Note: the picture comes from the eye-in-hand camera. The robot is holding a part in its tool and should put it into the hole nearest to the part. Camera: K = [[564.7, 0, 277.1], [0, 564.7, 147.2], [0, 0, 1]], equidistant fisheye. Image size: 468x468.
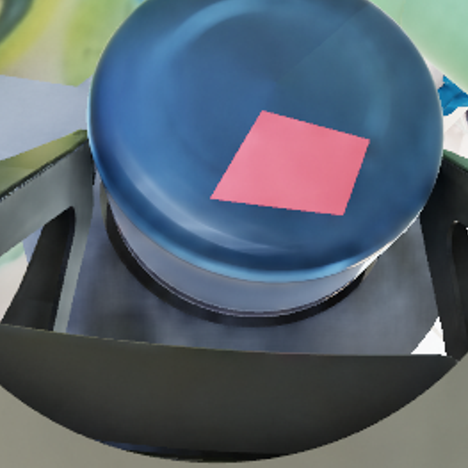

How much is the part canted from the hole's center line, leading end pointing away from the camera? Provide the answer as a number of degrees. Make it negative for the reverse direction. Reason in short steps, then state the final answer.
If it were straight, the part would be seen about 35° from end-on
It's seen about 26° from end-on
Its tail end leans 35 - 26 = 9° nearer to the camera, so its leading end points further from the camera
Answer: 9
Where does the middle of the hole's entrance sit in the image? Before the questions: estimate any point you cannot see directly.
[247, 186]
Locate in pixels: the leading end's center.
[252, 175]
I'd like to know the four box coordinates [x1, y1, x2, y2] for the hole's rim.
[100, 79, 388, 327]
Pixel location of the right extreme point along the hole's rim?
[388, 216]
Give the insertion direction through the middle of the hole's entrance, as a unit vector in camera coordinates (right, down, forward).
[-0.16, 0.59, 0.79]
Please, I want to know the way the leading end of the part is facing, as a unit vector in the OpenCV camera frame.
[-0.15, 0.47, 0.87]
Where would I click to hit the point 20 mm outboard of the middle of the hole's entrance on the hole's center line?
[258, 139]
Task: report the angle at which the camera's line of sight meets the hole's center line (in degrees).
33 degrees
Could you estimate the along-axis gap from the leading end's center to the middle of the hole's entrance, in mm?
6.2 mm
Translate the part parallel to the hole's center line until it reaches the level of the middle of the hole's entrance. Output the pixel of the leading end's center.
[249, 189]
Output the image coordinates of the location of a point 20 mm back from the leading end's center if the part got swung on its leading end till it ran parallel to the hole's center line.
[264, 125]
